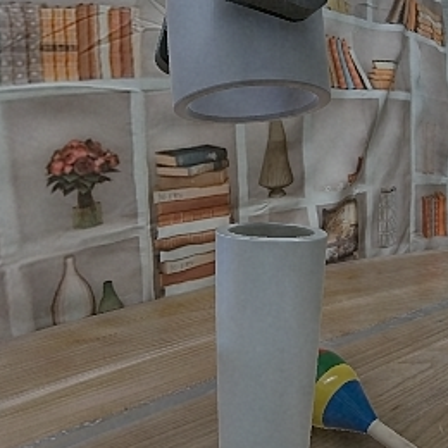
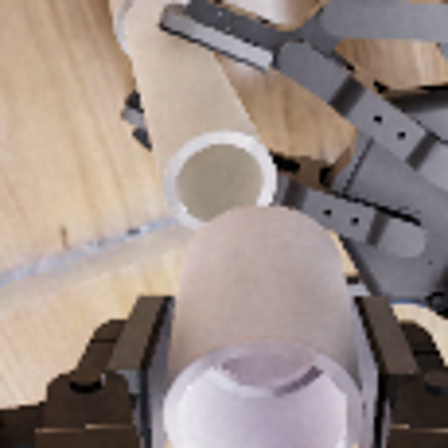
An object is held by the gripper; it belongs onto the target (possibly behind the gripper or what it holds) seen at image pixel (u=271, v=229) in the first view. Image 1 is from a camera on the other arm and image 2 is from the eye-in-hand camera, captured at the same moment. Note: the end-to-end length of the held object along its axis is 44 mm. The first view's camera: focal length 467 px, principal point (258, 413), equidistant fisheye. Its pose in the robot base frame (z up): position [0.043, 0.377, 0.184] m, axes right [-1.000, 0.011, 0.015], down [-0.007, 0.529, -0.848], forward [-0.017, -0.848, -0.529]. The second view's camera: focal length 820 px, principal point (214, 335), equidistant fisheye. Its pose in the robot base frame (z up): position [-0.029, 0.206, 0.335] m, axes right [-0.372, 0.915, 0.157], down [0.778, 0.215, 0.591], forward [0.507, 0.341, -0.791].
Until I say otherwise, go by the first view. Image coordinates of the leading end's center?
(252, 106)
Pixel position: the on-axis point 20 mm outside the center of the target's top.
(272, 147)
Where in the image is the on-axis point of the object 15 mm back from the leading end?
(247, 45)
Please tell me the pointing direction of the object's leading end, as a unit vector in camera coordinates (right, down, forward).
[0.08, 0.93, 0.37]
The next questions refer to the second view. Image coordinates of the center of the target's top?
(220, 184)
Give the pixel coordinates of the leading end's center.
(262, 274)
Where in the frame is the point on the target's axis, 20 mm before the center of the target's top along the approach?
(235, 225)
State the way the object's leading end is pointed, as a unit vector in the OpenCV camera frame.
[0.04, -0.61, 0.79]
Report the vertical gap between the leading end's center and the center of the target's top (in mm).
29.3
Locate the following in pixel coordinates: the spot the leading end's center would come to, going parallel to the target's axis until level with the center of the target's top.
(236, 209)
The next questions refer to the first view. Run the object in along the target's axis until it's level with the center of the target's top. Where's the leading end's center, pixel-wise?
(250, 233)
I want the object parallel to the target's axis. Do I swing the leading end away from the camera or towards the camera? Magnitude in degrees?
10° away
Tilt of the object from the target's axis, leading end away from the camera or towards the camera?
Towards
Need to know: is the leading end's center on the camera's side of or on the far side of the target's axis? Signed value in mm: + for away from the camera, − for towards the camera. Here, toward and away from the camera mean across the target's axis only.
-6.4
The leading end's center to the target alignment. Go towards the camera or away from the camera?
Away
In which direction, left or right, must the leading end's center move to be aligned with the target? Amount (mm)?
4.7 mm right
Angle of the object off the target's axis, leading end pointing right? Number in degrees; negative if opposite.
5
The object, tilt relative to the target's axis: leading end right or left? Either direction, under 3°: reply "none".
Right
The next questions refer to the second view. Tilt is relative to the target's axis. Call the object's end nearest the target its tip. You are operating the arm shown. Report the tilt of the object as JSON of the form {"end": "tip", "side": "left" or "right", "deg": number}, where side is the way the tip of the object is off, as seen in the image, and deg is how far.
{"end": "tip", "side": "right", "deg": 11}
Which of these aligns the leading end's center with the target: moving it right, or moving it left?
Left
